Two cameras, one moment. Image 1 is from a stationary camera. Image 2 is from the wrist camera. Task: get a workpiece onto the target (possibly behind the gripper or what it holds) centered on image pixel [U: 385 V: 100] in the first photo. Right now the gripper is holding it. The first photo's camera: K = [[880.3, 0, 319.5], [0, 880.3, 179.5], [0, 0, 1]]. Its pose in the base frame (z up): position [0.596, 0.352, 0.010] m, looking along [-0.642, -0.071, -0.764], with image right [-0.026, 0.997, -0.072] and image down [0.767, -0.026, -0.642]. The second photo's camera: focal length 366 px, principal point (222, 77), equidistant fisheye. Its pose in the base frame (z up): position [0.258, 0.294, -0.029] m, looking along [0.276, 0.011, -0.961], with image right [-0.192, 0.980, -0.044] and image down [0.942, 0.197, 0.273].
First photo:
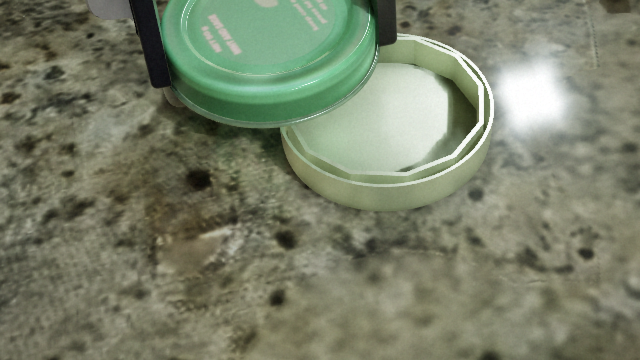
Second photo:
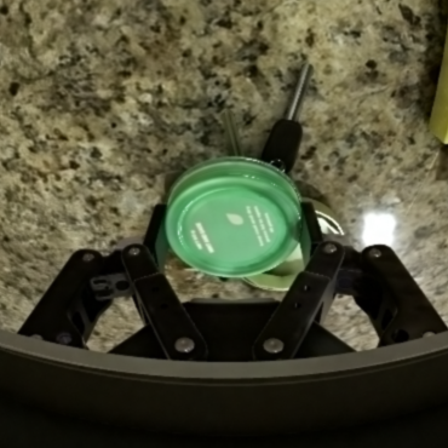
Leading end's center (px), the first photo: (271, 49)
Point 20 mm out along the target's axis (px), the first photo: (384, 52)
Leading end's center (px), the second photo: (233, 215)
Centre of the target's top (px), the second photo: (288, 255)
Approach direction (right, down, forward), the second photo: [0.04, -0.27, 0.96]
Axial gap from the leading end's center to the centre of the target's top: 1.4 mm
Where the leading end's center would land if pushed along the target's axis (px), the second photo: (233, 213)
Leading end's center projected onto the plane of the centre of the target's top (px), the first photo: (271, 52)
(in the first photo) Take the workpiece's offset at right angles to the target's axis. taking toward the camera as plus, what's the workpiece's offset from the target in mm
-27.5 mm
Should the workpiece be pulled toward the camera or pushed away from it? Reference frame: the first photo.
pulled
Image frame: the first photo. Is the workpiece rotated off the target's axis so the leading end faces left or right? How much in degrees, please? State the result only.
Left, 1°
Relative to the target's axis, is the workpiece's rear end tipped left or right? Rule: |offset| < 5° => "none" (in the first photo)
none
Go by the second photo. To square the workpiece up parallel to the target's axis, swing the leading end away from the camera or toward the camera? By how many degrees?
Away, 1°
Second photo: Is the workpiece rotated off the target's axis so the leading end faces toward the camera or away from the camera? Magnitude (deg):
Toward, 1°
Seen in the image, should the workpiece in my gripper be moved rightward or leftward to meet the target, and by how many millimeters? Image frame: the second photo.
Rightward, 28.3 mm
